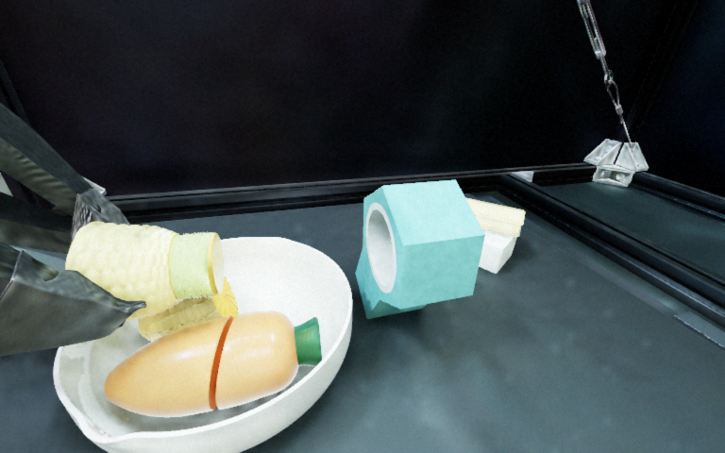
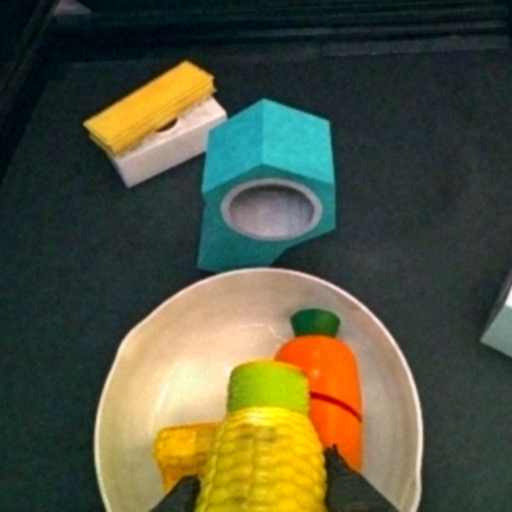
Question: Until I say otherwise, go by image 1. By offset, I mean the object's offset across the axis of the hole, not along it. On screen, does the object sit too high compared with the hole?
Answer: Yes

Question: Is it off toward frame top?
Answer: Yes

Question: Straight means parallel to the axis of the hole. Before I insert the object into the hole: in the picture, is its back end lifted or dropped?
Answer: Lifted

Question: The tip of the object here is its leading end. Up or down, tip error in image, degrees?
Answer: Down 2.0°

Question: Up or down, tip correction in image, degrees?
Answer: Up 2.0°

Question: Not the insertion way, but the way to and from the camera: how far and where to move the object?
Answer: 1.2 mm farther from the camera
